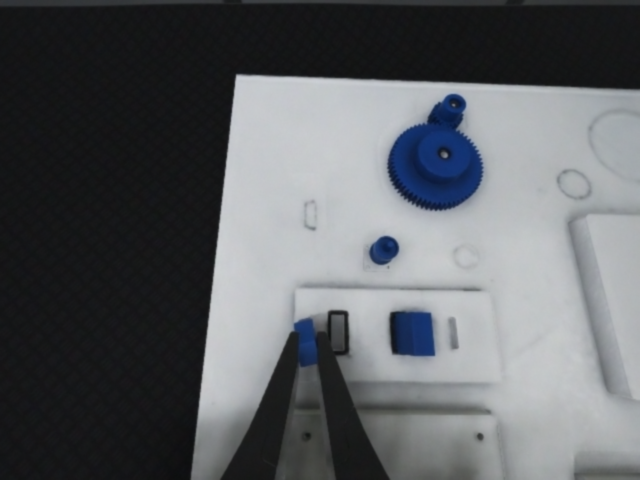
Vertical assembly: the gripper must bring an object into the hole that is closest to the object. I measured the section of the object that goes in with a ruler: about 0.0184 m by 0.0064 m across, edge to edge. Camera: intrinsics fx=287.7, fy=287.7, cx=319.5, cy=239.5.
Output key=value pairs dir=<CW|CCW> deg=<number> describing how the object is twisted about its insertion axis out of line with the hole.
dir=CCW deg=15

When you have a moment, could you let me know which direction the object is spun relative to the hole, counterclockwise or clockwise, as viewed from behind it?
Counterclockwise

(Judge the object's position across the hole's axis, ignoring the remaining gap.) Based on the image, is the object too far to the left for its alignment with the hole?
Yes

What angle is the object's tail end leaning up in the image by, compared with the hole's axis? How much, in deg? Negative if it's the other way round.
-14

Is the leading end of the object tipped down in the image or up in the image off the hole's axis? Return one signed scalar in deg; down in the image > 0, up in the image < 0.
-14

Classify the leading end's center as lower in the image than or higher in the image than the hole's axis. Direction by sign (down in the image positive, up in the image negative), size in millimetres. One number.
1.2

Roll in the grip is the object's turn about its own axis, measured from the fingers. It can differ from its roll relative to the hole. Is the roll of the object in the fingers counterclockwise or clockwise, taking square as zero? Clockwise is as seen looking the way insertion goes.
Counterclockwise

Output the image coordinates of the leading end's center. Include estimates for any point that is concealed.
(308, 335)

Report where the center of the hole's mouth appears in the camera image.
(337, 332)

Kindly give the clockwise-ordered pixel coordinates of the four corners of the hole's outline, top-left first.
(331, 314), (344, 314), (344, 351), (331, 350)

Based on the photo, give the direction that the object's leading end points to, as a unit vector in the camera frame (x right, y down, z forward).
[-0.03, 0.04, 1.00]

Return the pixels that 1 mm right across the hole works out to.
1.8

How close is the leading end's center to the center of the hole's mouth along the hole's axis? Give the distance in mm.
Hard to tell when looking along the axis: about 0 to 15 mm. A side view would help.

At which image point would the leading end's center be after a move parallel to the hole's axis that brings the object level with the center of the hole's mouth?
(308, 334)

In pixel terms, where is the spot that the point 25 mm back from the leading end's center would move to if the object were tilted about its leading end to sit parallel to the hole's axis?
(308, 338)

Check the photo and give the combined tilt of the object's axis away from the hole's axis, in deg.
14°

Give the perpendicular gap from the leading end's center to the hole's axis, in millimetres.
16.4 mm
